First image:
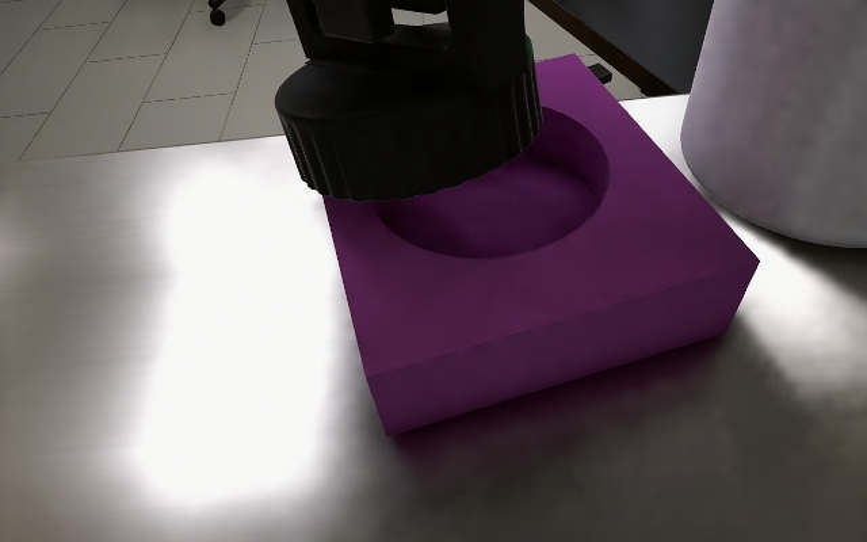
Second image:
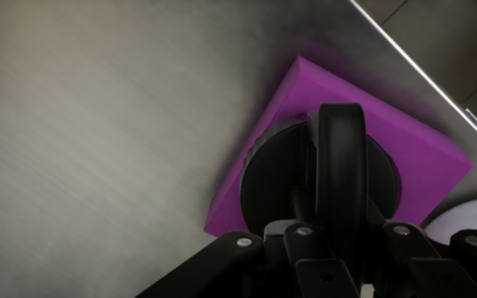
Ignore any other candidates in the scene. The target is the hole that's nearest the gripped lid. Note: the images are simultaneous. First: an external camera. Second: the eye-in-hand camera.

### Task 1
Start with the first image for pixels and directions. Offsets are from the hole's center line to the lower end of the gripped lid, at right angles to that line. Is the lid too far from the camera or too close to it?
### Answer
Too far from the camera, by 2.3 mm.
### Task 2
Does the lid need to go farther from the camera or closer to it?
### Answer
Closer to the camera, by 2.3 mm.
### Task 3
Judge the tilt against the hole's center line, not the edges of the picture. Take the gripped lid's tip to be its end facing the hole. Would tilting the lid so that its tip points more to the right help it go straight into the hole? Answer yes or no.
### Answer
no
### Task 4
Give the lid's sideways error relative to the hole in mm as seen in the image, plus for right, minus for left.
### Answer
-18.3 mm
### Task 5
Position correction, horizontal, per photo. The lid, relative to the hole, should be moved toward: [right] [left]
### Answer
Right
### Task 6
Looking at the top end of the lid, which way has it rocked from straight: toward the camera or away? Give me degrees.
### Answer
Away from the camera, 12°
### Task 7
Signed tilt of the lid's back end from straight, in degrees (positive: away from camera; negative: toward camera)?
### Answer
+12°
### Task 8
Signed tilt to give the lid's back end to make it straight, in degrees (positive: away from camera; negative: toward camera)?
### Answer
-12°
